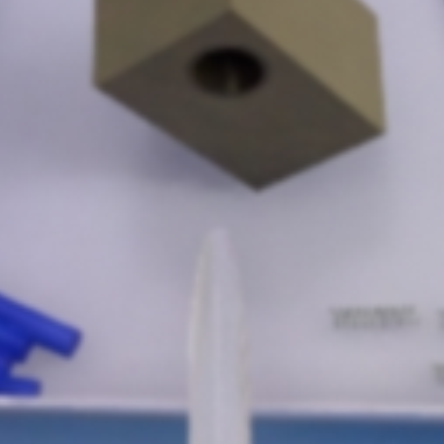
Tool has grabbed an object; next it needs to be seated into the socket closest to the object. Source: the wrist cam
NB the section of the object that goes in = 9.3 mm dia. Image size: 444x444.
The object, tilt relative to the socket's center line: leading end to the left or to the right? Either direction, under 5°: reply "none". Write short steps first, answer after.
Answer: Leading end at (217, 232)
30 mm back along its center line: (219, 395)
If it were straight, that would be at (220, 394)
The difference has a component of 1.0 px to the left
At about 6.2 px/mm, that's 1.0 / 6.2 = 0.2 mm
Its rear end leans asin(0.2 / 30) = 0° that way
So: none
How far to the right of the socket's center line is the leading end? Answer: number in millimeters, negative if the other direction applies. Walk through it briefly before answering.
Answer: Leading end at (217, 232), socket at (228, 72)
Gap along the axis ≈ 32.7 mm
Pushed straight in, it lands at (214, 74)
Its miss has a component of 13.6 px to the left
Scale that way ≈ 5.54 px/mm
Offset = 13.6 / 5.54 = 2.5 mm
So: -2.5
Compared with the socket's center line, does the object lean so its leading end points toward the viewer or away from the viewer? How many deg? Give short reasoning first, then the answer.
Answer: Leading end at (217, 232)
30 mm back along its center line: (219, 395)
If it were straight, that would be at (220, 394)
The difference has a component of 0.9 px away from the viewer
At about 2.3 px/mm, that's 0.9 / 2.3 = 0.4 mm
Its rear end leans asin(0.4 / 30) = 1° that way, so its leading end points toward the viewer
So: toward, 1°
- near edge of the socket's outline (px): (228, 48)
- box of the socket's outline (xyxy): [193, 49, 263, 93]
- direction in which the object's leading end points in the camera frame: [-0.04, -0.94, 0.34]
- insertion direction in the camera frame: [-0.05, -0.93, 0.36]
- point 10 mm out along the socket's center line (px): (229, 118)
